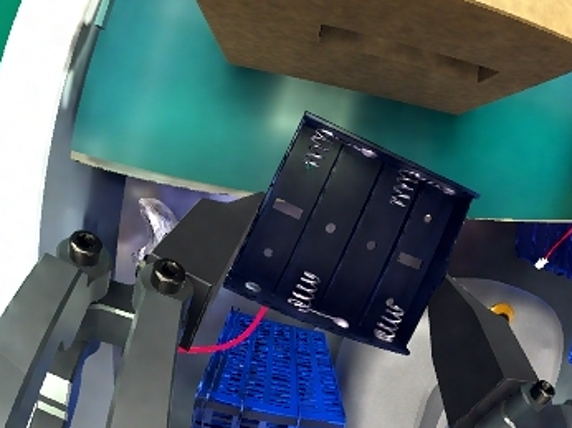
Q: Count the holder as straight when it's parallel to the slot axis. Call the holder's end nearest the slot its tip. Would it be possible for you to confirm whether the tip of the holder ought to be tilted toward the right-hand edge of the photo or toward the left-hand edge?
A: It ought to be tilted toward the left-hand edge.
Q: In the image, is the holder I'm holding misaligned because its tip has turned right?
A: Yes
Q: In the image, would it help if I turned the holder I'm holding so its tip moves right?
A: No
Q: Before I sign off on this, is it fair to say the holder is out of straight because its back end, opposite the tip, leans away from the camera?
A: No
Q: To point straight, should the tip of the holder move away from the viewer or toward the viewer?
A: toward
